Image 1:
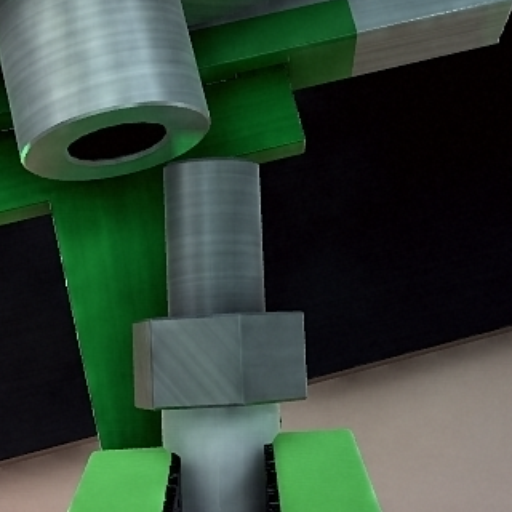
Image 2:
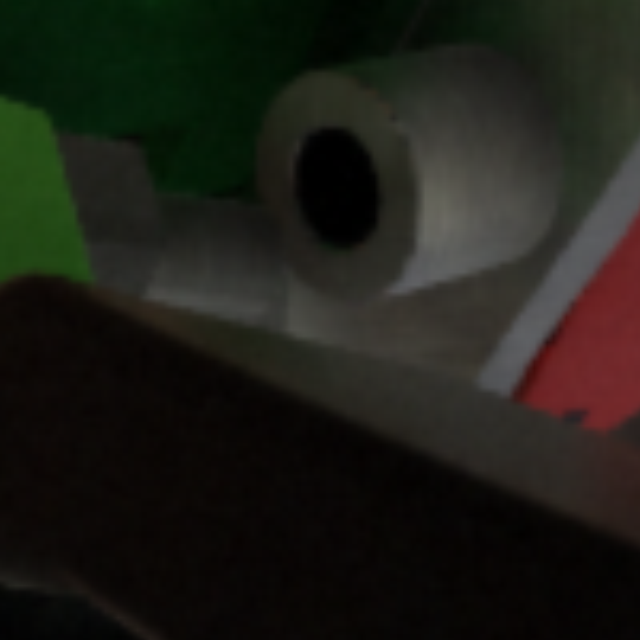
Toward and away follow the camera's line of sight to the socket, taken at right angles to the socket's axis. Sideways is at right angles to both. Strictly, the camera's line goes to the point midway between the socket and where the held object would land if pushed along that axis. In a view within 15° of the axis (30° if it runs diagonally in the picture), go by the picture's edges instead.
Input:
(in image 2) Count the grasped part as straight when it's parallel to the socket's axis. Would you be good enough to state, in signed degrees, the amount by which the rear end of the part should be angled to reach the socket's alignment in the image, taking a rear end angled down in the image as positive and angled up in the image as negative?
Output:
+15°
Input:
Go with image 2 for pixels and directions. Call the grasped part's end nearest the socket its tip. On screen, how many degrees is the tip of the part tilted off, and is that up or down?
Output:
15°, down
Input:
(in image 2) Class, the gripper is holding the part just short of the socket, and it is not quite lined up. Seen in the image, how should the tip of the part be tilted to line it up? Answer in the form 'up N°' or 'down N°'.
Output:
up 15°
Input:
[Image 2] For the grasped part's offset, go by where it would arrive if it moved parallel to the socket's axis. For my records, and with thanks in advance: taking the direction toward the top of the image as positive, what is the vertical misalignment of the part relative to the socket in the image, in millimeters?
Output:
-4.7 mm
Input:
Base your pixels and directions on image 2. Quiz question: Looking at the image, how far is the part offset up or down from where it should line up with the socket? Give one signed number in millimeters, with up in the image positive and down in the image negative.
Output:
-4.7 mm
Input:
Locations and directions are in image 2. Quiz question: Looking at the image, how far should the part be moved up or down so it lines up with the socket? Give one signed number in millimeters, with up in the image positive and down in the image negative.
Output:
+4.7 mm
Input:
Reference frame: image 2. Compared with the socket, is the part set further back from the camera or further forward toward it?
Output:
Further back
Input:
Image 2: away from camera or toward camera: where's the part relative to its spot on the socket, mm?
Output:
away from camera, 7.7 mm
